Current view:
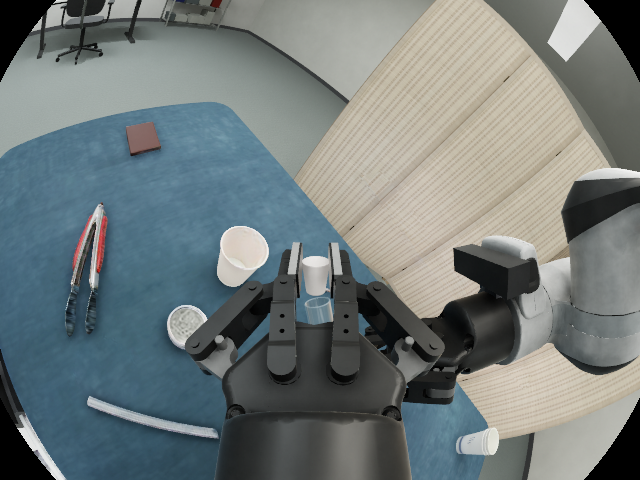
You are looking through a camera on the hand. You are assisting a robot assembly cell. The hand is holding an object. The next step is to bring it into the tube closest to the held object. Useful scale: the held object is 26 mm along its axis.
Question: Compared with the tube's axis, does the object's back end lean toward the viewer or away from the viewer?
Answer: Toward
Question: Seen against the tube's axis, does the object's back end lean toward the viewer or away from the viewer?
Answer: Toward
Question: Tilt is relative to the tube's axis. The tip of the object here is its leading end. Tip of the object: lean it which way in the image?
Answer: Right
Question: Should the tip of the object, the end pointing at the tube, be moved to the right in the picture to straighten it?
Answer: Yes
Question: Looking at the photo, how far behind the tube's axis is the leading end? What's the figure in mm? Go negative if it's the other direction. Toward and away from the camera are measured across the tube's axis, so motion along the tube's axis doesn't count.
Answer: -0.1
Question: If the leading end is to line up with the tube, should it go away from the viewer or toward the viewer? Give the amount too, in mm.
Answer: Away, 0.1 mm
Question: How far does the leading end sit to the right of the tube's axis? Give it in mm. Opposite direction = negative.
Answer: 0.4
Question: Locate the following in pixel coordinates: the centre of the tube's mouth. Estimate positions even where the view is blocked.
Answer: (317, 301)
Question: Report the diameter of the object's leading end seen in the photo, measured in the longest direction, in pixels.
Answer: 19 px
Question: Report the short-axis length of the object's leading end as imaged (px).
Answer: 9 px
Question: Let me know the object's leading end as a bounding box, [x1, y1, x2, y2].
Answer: [306, 286, 325, 296]
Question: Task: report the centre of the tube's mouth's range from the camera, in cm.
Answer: 19.8 cm
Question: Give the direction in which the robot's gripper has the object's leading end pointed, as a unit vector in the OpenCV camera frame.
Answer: [-0.01, 0.95, 0.30]
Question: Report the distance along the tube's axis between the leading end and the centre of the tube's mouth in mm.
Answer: 8.9 mm
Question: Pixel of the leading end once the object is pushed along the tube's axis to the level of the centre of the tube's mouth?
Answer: (317, 301)
